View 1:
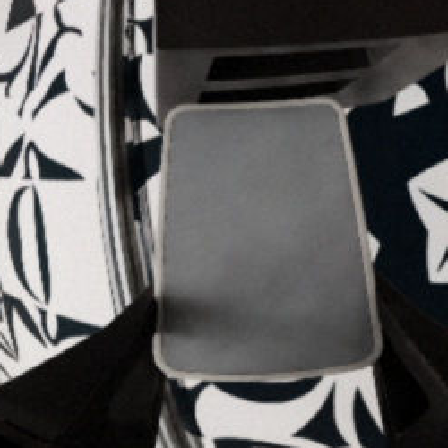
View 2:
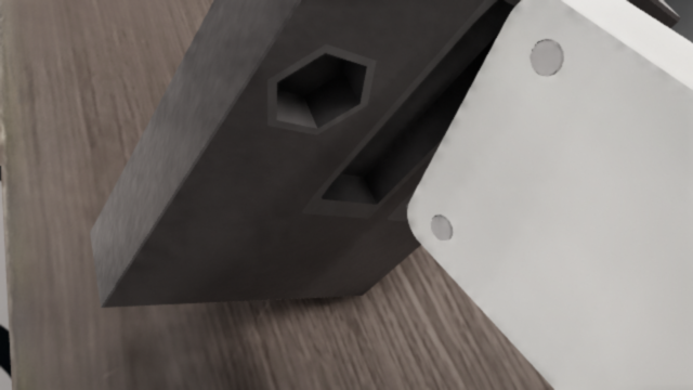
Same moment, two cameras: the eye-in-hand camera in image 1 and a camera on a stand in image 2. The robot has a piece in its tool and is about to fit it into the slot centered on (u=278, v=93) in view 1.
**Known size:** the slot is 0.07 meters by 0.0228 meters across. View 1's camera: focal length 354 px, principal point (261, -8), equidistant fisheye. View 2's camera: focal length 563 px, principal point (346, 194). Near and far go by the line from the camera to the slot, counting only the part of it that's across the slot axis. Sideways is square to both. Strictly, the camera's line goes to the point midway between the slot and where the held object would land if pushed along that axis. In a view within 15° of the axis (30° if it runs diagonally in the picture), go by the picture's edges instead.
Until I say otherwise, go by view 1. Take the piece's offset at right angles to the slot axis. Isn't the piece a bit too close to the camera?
Yes
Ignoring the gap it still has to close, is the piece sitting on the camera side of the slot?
Yes
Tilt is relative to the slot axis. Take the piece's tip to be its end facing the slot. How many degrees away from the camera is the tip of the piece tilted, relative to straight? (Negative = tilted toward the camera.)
15°
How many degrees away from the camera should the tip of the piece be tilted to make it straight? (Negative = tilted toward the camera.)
-15°
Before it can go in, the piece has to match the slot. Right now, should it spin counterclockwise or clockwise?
clockwise
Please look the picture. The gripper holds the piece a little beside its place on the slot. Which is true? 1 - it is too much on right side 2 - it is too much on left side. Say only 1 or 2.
2
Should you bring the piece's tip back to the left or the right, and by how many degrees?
The left, 6°
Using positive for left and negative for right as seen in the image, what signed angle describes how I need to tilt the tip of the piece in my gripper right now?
6°
